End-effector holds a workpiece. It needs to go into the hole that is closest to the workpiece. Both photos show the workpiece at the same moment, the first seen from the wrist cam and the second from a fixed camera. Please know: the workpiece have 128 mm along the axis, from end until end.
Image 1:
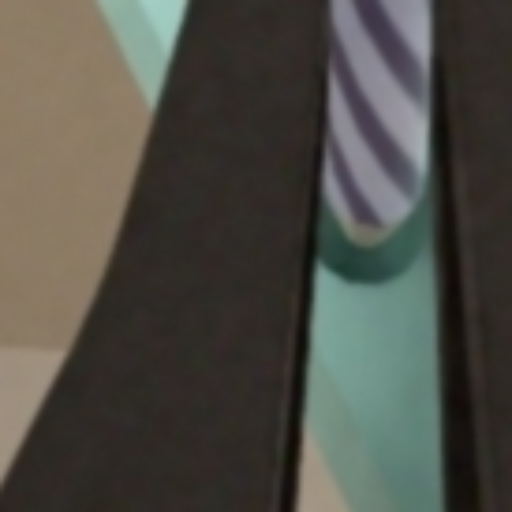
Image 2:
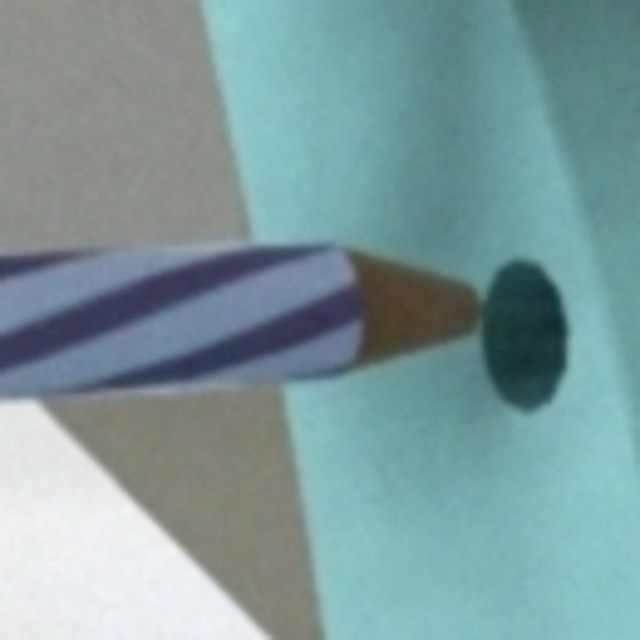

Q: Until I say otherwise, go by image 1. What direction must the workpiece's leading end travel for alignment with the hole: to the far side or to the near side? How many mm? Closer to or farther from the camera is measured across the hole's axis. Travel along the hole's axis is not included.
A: far side, 2 mm

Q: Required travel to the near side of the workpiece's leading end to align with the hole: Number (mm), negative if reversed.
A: -2

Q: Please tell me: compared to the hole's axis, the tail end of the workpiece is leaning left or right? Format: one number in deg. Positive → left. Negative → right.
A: 0

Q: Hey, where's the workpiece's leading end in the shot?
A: (366, 229)

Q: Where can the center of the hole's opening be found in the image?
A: (366, 229)

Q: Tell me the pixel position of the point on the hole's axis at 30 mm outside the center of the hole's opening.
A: (374, 28)

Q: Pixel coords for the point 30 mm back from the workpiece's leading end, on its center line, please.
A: (374, 26)

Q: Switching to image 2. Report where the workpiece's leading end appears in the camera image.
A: (468, 308)

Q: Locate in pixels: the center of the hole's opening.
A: (522, 335)

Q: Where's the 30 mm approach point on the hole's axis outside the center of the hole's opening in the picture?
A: (28, 372)

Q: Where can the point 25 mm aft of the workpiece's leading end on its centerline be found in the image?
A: (48, 330)

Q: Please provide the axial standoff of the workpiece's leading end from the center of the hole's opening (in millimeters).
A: 4 mm

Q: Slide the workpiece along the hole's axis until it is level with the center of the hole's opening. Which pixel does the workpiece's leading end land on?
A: (524, 304)

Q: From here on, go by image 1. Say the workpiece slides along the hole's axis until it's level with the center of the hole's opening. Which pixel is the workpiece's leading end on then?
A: (365, 252)

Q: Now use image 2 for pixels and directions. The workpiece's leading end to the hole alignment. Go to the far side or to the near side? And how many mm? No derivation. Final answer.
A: 0 mm
